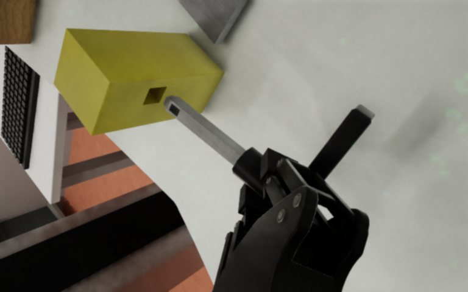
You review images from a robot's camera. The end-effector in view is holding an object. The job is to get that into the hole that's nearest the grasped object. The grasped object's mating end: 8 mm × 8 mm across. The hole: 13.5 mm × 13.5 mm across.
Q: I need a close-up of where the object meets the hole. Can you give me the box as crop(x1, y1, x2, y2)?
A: crop(120, 10, 250, 140)
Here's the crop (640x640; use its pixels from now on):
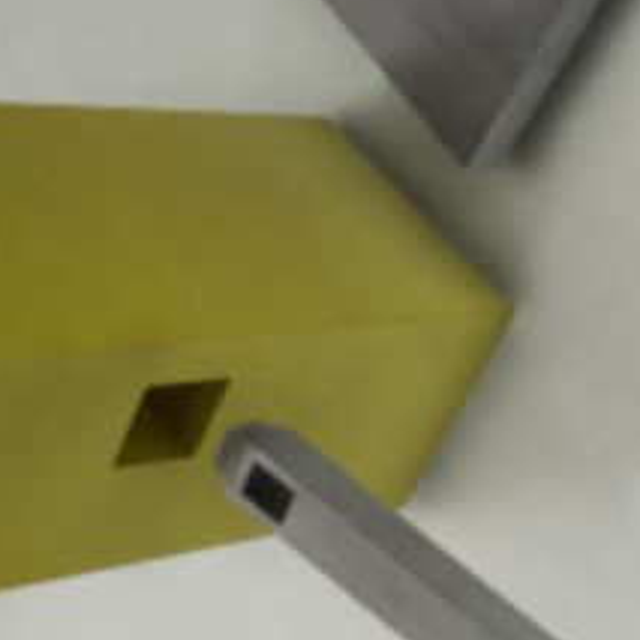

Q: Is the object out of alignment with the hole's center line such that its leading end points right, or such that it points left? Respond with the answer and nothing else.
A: left

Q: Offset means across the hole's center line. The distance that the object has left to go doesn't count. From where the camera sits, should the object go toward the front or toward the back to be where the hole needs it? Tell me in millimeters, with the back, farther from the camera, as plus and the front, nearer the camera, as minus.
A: +8.8 mm

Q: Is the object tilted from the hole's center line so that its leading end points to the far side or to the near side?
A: near side

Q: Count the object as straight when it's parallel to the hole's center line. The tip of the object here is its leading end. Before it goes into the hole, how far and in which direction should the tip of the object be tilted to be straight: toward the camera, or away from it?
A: 4° away from the camera

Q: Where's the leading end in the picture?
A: [233, 440]

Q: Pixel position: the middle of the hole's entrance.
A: [171, 423]

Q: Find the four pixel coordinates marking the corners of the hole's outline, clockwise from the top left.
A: [146, 386], [231, 377], [194, 456], [110, 469]

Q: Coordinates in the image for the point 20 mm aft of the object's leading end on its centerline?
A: [356, 539]

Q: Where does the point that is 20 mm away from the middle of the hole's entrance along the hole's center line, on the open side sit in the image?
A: [263, 530]

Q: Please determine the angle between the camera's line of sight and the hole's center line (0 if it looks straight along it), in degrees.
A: 57°

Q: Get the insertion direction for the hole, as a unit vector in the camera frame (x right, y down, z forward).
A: [-0.63, -0.70, 0.32]

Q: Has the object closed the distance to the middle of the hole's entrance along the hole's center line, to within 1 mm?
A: no

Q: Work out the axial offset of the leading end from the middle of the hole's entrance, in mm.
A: 12.9 mm

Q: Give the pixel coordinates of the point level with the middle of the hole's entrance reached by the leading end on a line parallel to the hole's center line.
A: [171, 370]

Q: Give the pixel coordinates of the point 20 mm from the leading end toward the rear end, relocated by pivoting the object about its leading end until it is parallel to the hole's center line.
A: [333, 555]
